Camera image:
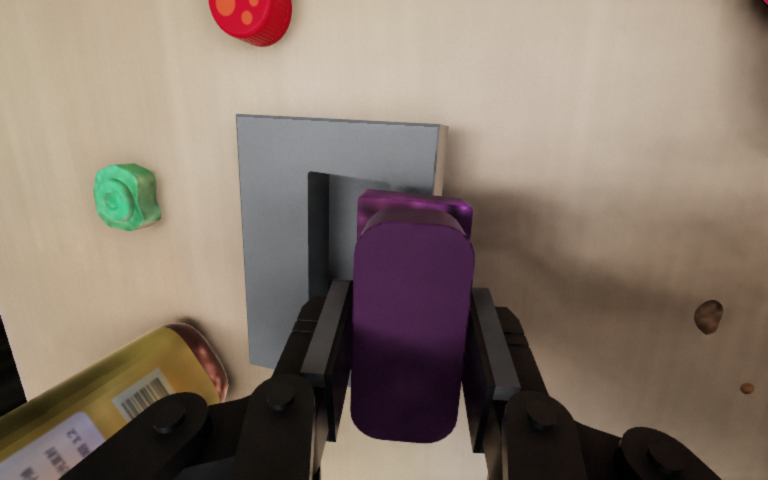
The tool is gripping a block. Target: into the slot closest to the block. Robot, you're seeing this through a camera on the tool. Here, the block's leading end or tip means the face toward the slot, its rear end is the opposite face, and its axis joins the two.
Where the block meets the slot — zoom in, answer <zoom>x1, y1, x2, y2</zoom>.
<zoom>300, 60, 670, 430</zoom>
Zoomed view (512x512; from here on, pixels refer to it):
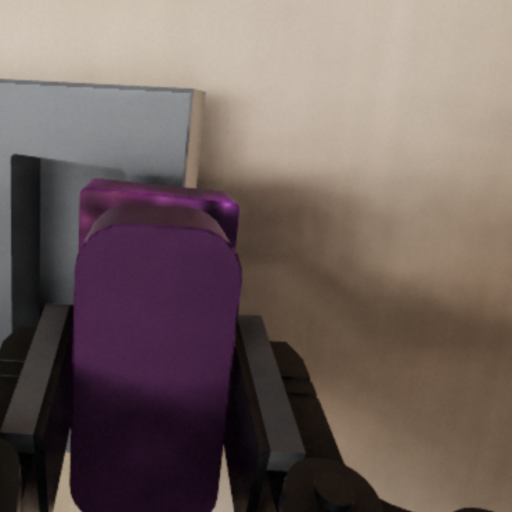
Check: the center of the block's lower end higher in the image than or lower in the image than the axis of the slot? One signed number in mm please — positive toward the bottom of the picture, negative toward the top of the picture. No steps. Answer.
+2.7
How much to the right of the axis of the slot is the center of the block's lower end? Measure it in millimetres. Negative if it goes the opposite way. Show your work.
Leading end at (150, 316), slot at (63, 275)
Gap along the axis ≈ 15.6 mm
Pushed straight in, it lands at (161, 294)
Its miss has a component of 98.8 px right
Scale that way ≈ 3.48 px/mm
Offset = 98.8 / 3.48 = 28.4 mm
=> +28.4
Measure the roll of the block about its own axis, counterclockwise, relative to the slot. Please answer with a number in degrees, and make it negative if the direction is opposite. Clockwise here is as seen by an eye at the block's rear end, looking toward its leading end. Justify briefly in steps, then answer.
Across its leading end, its midline runs from (85, 311) to (216, 320)
Matched to the slot, that would run from (85, 310) to (215, 321)
So it's rolled about 1° counterclockwise
=> +1
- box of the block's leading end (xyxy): [81, 178, 229, 437]
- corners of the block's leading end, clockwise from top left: (89, 178), (229, 185), (204, 437), (81, 428)
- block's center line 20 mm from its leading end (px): (149, 353)
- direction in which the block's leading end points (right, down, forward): [0.07, -0.26, 0.96]
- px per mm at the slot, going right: 3.3
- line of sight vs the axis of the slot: 28°
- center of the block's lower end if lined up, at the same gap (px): (41, 294)
